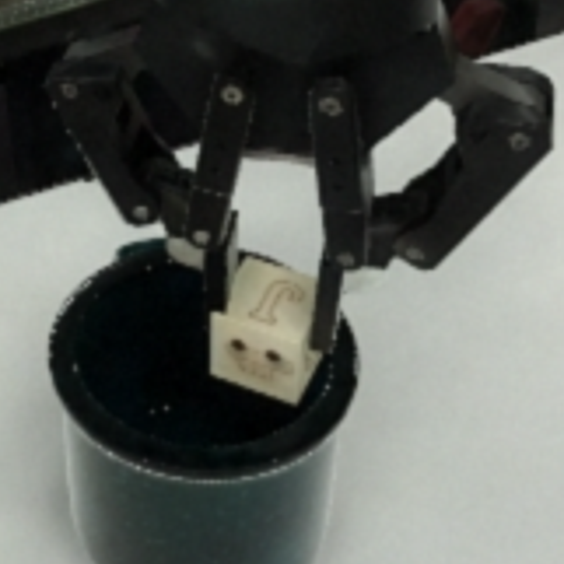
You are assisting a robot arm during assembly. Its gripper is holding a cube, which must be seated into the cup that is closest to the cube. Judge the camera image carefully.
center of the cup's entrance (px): (200, 345)
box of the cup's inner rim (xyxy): [74, 259, 330, 445]
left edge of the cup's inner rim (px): (75, 336)

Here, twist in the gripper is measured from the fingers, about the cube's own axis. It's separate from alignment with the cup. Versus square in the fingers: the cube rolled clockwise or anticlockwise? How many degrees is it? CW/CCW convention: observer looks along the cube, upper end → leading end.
13° clockwise
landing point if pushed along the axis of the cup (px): (268, 361)
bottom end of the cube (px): (268, 359)

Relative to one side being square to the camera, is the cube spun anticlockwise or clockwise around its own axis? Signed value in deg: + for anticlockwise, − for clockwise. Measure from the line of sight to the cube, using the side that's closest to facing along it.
-19

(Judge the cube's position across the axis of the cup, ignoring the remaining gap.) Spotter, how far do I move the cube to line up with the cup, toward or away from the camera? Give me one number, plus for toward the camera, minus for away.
-4.5 mm
